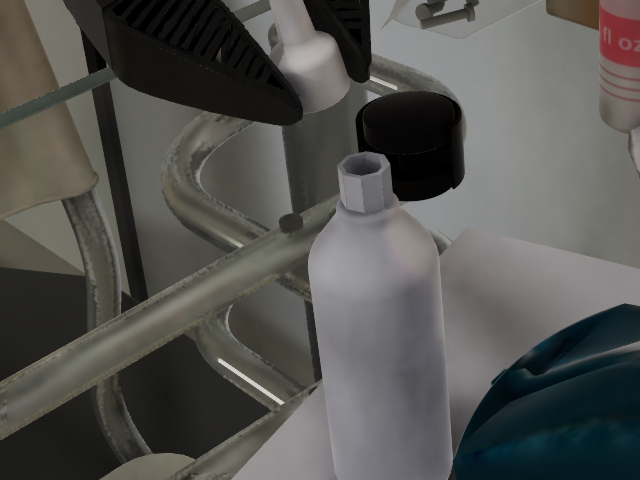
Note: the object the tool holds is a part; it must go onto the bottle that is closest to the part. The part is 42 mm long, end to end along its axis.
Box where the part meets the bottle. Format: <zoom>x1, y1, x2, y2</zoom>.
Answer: <zoom>110, 0, 390, 280</zoom>
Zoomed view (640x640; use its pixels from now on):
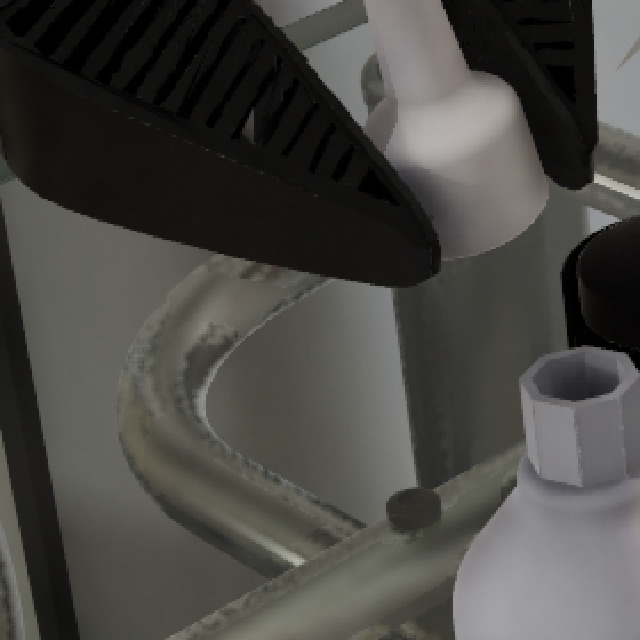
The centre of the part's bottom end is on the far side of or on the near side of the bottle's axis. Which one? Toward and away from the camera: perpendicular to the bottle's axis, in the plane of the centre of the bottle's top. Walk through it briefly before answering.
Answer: Bottom at (470, 216), bottle at (579, 376)
Gap along the axis ≈ 24.8 mm
Pushed straight on, it lands at (492, 398)
Its miss has a component of 12.1 px to the near side
Scale that way ≈ 4.16 px/mm
Offset = 12.1 / 4.16 = 2.9 mm
Final answer: Near side
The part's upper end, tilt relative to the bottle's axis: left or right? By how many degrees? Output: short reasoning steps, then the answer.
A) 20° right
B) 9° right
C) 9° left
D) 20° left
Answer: Bottom at (470, 216)
20 mm back along its center line: (423, 69)
If it were straight, that would be at (451, 59)
The difference has a component of 28.8 px left
At about 8.85 px/mm, that's 28.8 / 8.85 = 3.3 mm
Its upper end leans asin(3.3 / 20) = 9° that way, so its bottom points right
Final answer: C
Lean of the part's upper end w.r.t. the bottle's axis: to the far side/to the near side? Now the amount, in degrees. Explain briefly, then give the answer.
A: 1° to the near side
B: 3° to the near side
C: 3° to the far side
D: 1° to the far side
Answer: If it were straight, the part would be seen about 63° from end-on
It's seen about 60° from end-on
Its upper end leans 63 - 60 = 3° to the near side, so its bottom points to the far side
Final answer: B
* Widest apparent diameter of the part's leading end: 166 px
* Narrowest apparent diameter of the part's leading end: 84 px
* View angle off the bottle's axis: 60°
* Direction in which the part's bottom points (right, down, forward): [0.26, 0.77, 0.59]
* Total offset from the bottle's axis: 11.2 mm
